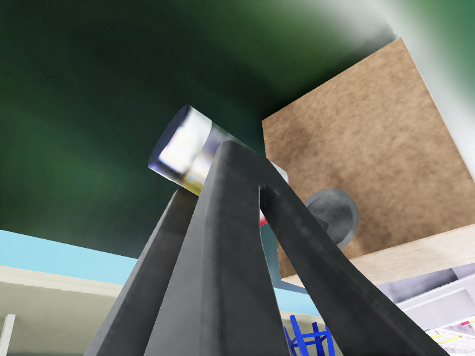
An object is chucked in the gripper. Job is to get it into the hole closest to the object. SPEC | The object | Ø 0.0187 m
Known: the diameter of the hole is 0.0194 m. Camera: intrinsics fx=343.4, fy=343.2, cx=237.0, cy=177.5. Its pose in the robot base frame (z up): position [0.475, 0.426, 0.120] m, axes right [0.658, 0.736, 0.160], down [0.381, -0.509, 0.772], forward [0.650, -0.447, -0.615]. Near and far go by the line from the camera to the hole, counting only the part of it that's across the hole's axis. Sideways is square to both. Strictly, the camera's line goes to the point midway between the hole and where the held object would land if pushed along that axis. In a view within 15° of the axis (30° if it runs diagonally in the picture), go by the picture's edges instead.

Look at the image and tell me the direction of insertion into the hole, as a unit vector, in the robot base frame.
[1.00, 0.00, 0.00]
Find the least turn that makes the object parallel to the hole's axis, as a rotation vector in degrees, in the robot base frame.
[0, 17, -9]
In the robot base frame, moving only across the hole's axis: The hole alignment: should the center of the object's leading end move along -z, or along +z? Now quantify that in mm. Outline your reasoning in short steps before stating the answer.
Move toward the bottom of the picture ≈ -3.3 mm, along [0.00, -0.82, 0.58]
Move to the far side ≈ 0.3 mm, along [0.00, -0.58, -0.82]
z: -3.3 × 0.58 + 0.3 × -0.82 = -2.2 mm
So: -z, 2.2 mm
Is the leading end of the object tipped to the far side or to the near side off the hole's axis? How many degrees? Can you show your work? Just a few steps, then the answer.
If it were straight, the object would be seen about 43° from end-on
It's seen about 62° from end-on
Its tail end leans 62 - 43 = 19° to the far side, so its leading end points to the near side
So: Near side, 19°
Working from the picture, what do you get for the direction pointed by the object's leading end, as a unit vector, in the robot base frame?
[0.95, 0.16, 0.28]
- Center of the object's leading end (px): (267, 198)
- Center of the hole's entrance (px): (325, 220)
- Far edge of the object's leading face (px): (255, 191)
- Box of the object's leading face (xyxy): [247, 171, 290, 228]
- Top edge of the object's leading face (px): (285, 171)
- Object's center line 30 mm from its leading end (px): (179, 143)
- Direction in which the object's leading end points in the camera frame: [0.78, 0.50, 0.37]
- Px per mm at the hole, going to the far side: 2.5
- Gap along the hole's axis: 30.8 mm
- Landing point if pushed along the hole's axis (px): (321, 229)
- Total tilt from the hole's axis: 19°
